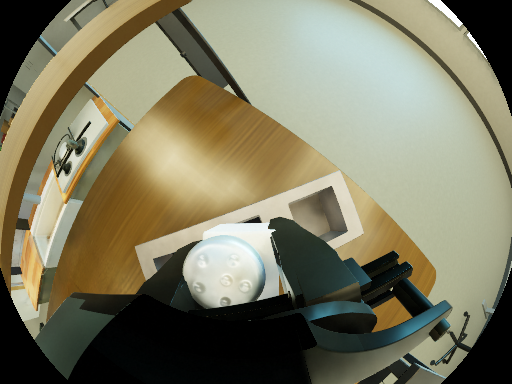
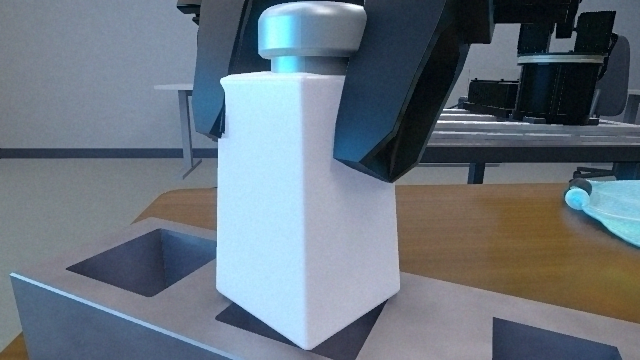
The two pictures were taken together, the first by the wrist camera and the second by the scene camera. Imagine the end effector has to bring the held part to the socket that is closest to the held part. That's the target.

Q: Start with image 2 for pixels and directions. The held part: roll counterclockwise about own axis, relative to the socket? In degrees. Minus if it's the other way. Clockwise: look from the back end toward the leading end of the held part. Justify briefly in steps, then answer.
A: Across its leading end, its midline runs from (266, 268) to (362, 319)
Matched to the socket, that would run from (252, 276) to (373, 307)
So it's rolled about 19° clockwise
=> -19

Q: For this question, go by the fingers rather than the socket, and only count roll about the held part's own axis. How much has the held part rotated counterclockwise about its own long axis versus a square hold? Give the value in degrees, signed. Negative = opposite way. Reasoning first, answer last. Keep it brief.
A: Across its leading end, its midline runs from (266, 268) to (362, 319)
Square in the fingers, that would run from (256, 274) to (370, 311)
So it's rolled about 13° clockwise
=> -13

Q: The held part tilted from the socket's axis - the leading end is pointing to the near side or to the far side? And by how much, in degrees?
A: near side, 1°

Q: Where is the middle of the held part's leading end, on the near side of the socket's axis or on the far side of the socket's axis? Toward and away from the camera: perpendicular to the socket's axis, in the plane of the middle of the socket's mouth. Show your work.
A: Leading end at (308, 291), socket at (312, 299)
Gap along the axis ≈ 1.2 mm
Pushed straight in, it lands at (308, 295)
Its miss has a component of 4.1 px to the far side
Scale that way ≈ 2.15 px/mm
Offset = 4.1 / 2.15 = 1.9 mm
=> far side
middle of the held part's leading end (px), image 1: (246, 249)
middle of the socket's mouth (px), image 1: (242, 248)
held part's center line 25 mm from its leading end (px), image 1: (243, 256)
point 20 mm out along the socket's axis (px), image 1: (240, 253)
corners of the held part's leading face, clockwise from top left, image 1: (218, 223), (272, 222), (273, 273), (220, 274)
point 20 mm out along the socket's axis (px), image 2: (313, 228)
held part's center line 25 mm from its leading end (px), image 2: (309, 201)
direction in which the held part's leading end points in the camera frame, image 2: [-0.01, 0.97, 0.25]
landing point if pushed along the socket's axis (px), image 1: (246, 249)

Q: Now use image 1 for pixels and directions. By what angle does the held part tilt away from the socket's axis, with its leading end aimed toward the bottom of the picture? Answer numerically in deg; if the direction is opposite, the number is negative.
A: -1
